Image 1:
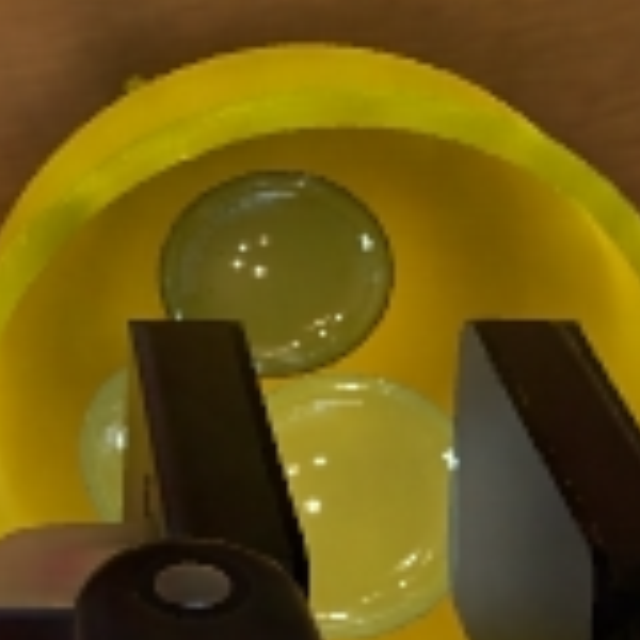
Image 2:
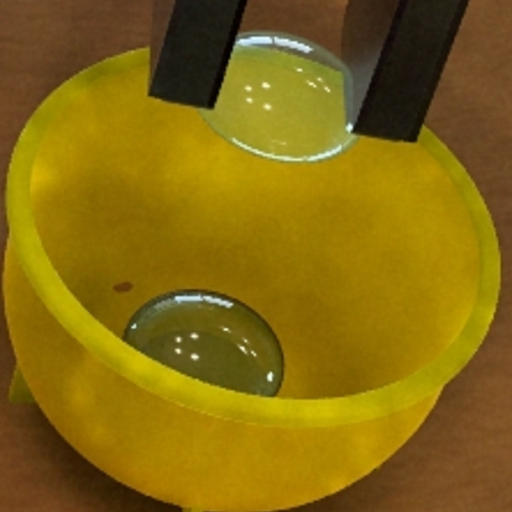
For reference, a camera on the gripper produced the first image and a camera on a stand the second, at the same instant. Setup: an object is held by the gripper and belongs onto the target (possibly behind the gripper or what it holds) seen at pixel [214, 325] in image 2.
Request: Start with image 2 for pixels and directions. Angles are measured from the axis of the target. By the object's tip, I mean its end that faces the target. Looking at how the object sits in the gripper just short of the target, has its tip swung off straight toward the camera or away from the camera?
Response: Its tip has swung 5° toward the camera.
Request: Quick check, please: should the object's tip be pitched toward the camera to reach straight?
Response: No
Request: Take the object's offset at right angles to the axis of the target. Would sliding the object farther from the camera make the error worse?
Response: Yes
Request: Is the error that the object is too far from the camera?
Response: Yes
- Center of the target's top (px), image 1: (283, 305)
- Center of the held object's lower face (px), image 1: (332, 494)
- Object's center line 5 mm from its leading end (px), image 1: (344, 524)
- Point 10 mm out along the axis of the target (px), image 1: (299, 358)
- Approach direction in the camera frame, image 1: [0.02, -0.40, 0.92]
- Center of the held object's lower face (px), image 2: (273, 115)
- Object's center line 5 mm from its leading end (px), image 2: (284, 82)
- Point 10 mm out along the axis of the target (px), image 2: (232, 272)
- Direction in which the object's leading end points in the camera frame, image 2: [-0.25, 0.70, 0.67]
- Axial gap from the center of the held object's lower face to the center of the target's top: 35.3 mm
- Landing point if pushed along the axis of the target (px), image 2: (204, 313)
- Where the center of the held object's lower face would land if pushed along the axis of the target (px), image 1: (270, 287)
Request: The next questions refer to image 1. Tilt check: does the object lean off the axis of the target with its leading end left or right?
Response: Left
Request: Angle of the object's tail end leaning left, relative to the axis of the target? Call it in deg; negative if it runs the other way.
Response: -2
